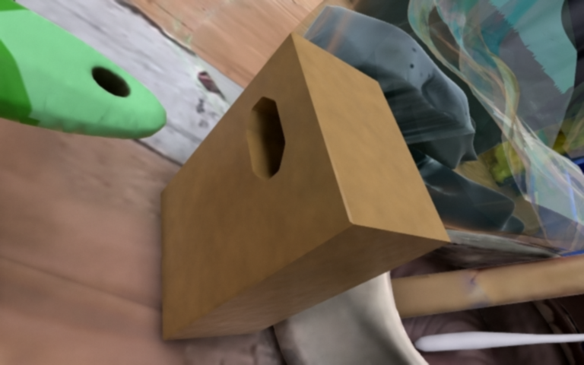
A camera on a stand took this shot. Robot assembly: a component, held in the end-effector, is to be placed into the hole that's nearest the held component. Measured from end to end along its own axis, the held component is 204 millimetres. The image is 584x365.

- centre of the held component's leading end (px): (163, 121)
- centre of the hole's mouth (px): (264, 137)
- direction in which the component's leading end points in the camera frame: [0.66, 0.26, 0.71]

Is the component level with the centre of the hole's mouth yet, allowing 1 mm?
no
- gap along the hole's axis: 30.7 mm
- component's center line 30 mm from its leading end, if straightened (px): (23, 79)
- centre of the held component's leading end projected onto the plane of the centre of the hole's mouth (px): (258, 150)

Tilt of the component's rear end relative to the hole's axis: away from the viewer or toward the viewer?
toward

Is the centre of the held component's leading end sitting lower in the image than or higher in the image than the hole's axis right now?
lower

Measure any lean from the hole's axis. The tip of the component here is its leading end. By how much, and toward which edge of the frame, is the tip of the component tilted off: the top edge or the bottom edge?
6° toward the bottom edge

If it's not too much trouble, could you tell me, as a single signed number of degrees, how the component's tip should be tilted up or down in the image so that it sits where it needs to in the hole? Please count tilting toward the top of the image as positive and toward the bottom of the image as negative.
+6°
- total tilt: 9°
